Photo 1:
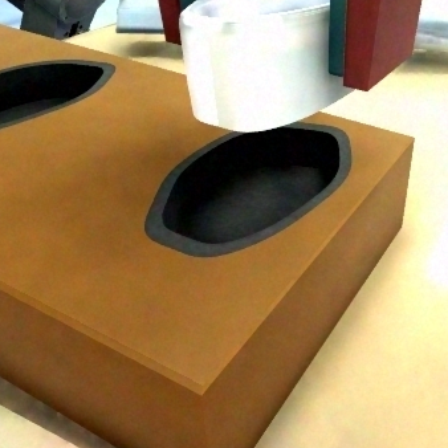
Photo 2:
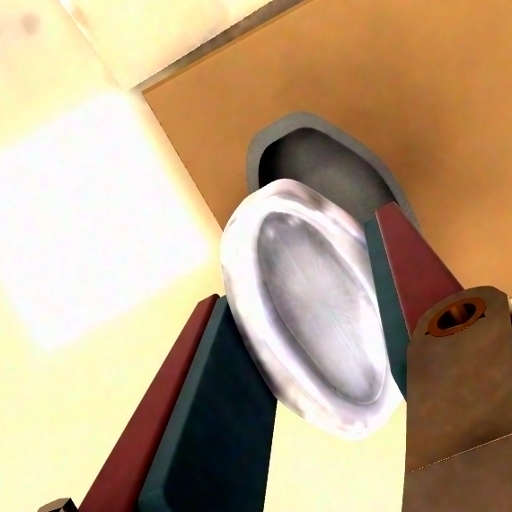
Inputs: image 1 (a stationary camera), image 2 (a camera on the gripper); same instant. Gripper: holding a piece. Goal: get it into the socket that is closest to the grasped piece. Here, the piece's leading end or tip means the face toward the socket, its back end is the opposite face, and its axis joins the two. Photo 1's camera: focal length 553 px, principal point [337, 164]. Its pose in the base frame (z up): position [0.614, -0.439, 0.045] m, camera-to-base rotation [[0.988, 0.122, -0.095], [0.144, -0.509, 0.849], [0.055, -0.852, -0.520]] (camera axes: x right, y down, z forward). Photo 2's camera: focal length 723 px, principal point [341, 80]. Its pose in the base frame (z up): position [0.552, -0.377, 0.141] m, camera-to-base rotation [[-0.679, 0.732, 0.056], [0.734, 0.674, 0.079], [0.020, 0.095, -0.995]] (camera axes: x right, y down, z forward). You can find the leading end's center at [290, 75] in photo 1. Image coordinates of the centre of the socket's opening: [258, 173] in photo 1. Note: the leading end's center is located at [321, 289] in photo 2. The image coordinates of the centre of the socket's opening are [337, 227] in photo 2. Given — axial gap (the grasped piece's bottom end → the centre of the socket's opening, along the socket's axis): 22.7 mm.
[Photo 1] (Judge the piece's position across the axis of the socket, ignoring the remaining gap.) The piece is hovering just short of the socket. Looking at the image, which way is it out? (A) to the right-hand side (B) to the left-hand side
A

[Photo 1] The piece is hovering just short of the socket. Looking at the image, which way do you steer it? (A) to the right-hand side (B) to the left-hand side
B

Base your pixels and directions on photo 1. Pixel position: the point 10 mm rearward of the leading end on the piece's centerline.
[289, 25]

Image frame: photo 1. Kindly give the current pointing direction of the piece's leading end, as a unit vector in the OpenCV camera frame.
[-0.03, 0.84, 0.53]

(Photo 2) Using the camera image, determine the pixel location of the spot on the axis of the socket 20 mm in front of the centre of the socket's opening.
[339, 257]

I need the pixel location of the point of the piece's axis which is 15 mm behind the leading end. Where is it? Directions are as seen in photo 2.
[320, 319]

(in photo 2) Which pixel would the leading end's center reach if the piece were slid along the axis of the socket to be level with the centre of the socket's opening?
[322, 251]

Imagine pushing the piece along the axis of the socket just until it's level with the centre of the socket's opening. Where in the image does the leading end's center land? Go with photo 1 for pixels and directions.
[289, 174]

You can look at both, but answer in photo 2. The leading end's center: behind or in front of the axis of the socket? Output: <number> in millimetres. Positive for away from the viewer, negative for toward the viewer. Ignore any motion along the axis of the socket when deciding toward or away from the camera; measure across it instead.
+5.5

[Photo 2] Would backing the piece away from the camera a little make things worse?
Yes
